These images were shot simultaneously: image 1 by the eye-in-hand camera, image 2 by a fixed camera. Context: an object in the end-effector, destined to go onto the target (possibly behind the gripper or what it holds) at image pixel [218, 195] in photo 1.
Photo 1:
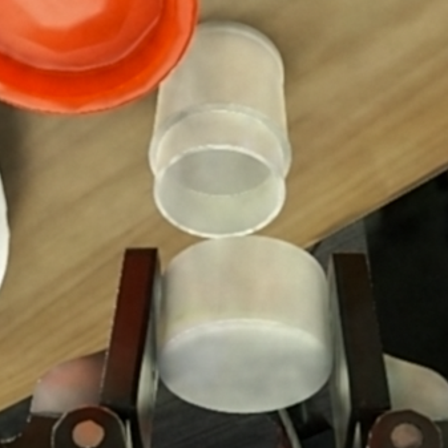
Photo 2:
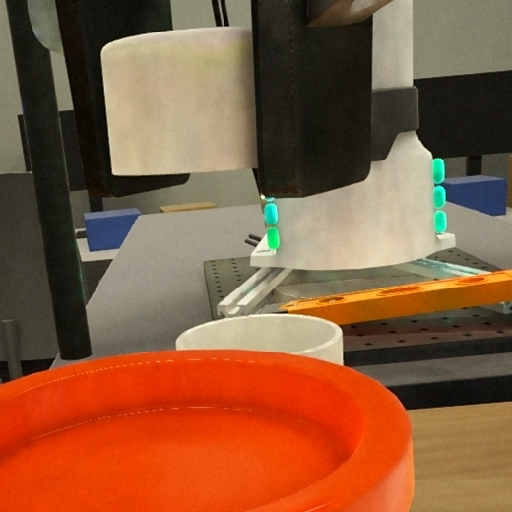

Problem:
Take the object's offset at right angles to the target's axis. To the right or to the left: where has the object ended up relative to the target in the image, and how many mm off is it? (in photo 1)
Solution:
To the right, 5 mm
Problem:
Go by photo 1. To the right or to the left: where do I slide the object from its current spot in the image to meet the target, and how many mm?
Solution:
To the left, 5 mm
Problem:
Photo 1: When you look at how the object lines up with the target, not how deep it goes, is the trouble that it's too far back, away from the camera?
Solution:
No
